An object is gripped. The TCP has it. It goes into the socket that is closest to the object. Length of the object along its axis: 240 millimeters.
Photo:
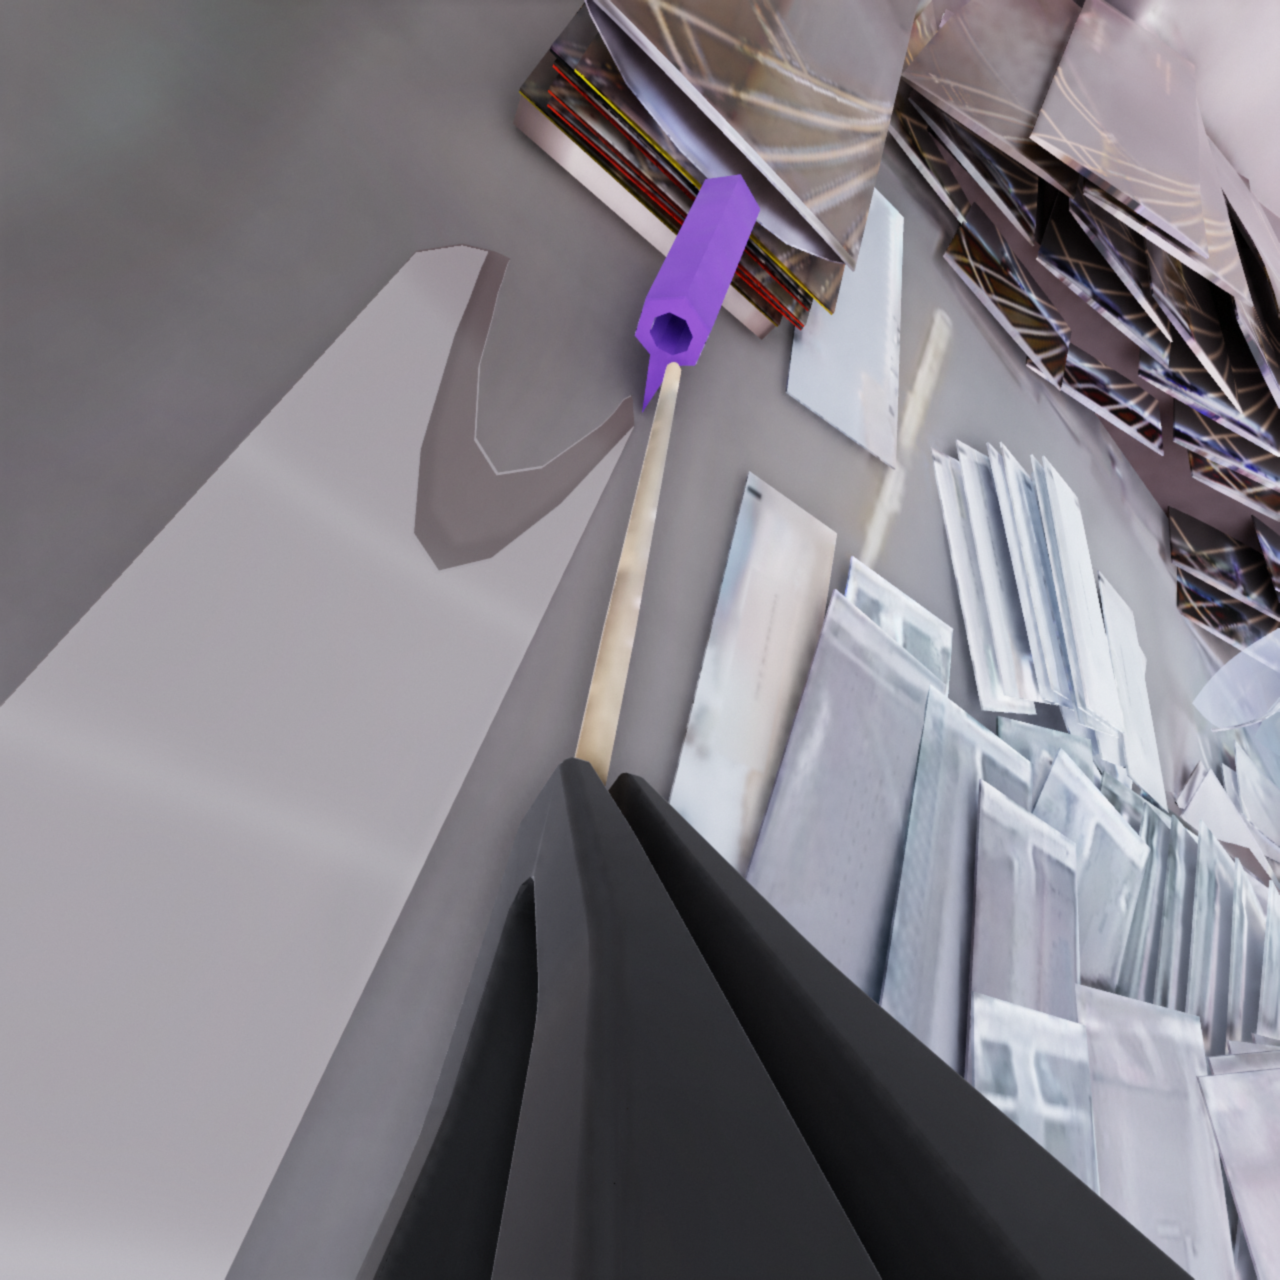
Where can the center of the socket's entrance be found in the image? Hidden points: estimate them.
[671, 334]
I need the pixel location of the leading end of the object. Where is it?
[674, 366]
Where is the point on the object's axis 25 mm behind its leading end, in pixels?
[654, 459]
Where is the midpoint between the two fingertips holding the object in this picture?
[582, 797]
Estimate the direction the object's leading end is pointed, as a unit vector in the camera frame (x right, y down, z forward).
[0.17, -0.90, 0.41]
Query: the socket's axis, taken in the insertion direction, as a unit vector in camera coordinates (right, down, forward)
[0.31, -0.86, 0.40]
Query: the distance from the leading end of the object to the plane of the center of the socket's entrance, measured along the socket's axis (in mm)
3
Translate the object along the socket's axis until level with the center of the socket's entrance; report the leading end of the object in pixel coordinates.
[677, 357]
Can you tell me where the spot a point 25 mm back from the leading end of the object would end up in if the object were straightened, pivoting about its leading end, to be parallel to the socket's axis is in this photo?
[635, 456]
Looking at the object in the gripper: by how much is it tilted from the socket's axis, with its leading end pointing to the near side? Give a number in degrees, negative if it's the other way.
-3
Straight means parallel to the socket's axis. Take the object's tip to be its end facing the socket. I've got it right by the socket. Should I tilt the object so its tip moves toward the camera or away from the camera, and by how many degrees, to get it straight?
Tip toward the camera, 3°
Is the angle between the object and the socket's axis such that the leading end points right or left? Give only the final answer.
Left
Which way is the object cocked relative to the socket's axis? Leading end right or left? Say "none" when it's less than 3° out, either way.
Left
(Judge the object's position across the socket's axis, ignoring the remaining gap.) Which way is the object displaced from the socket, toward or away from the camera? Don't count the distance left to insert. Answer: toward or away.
away
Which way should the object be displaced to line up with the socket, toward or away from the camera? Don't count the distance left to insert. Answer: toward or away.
toward
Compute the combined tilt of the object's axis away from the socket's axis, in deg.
8
